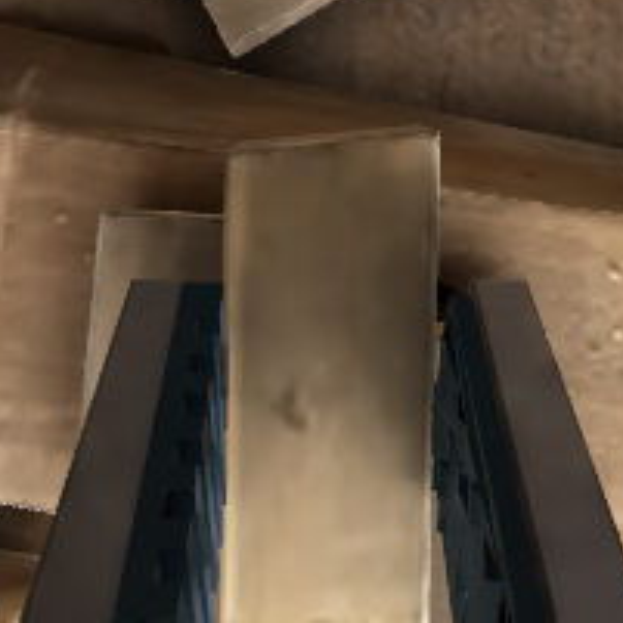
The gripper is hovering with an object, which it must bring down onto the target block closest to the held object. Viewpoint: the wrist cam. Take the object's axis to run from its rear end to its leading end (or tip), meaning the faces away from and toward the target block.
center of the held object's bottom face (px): [326, 342]
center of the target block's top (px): [176, 389]
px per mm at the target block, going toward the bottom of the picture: 8.3
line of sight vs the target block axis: 17 deg
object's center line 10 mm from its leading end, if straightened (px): [326, 361]
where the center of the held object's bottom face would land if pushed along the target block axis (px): [326, 333]
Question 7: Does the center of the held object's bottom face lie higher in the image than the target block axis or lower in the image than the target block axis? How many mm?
higher, 6.7 mm
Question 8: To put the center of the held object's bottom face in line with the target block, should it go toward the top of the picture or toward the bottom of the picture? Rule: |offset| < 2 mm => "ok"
down
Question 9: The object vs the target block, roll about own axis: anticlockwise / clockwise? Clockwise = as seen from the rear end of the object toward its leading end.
anticlockwise
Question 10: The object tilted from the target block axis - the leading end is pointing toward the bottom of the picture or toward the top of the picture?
up
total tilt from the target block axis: 9 deg
